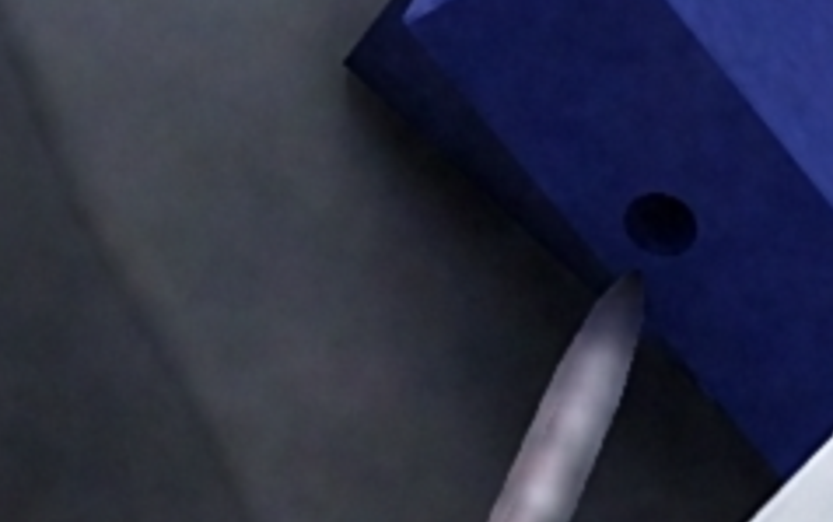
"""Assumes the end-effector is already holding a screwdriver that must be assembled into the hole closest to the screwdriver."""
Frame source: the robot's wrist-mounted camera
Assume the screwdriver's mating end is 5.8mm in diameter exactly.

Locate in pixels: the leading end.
(635, 275)

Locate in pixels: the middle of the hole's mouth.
(660, 225)

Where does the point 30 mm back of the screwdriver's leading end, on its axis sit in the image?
(545, 489)

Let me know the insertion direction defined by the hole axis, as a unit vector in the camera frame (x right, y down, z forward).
[0.24, -0.45, 0.86]

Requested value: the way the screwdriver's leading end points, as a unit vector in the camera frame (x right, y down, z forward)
[0.25, -0.43, 0.87]

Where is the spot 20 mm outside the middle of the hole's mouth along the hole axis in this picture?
(605, 362)

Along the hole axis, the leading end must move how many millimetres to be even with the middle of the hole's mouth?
6 mm

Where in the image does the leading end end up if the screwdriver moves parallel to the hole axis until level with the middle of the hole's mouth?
(650, 236)

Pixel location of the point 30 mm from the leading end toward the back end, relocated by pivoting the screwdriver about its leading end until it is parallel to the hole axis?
(546, 496)

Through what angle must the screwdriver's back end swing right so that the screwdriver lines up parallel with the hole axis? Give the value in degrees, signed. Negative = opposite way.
1

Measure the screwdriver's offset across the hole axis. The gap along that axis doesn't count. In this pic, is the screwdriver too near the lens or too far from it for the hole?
Too far

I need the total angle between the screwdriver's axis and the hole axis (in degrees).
1°
